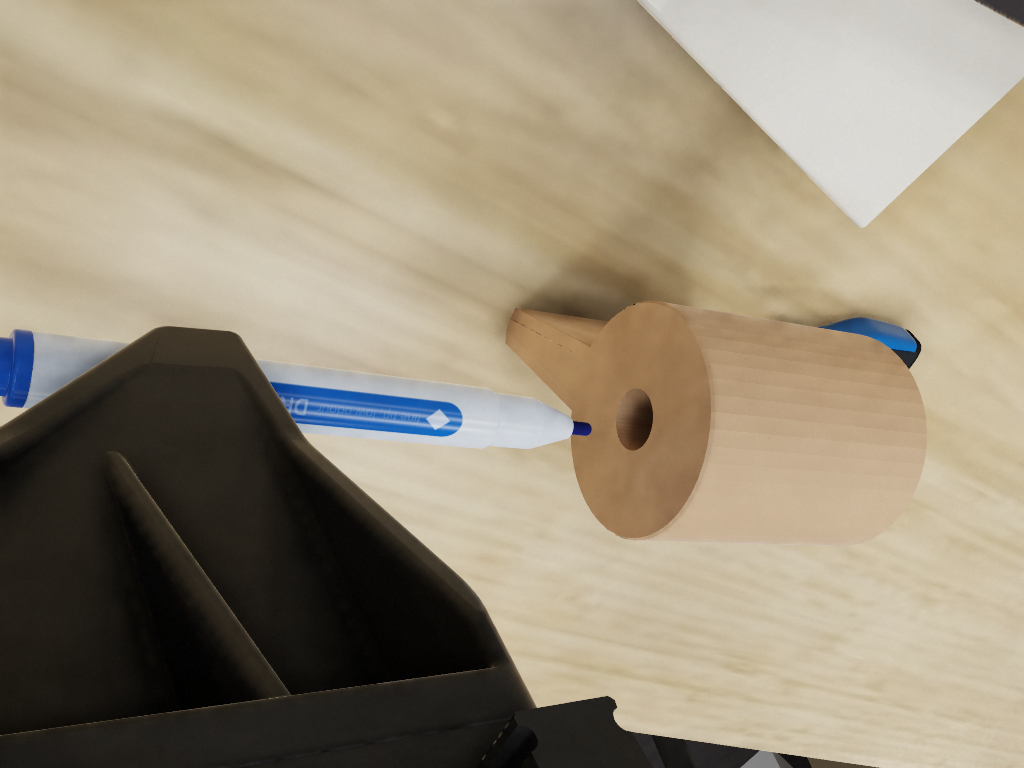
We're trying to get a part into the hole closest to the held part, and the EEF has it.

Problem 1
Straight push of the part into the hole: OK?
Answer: No. Swing the part's tail end 4 degrees farther from the camera, pivoting on its leading end. Move the part 2.6 mm up in the image and 3.3 mm farther from the camera. Then slide it straight in.
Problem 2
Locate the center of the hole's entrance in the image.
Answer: [634, 419]
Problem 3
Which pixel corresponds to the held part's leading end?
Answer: [589, 429]
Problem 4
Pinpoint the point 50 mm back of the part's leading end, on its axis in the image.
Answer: [327, 401]
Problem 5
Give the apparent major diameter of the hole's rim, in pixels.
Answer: 63 px
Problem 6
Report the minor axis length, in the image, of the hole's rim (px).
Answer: 37 px
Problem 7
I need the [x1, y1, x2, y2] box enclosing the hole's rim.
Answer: [616, 388, 652, 450]
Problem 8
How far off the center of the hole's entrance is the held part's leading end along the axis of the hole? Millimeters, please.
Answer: 11.7 mm
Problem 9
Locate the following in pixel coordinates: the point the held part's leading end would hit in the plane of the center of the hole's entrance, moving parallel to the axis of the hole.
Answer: [643, 434]
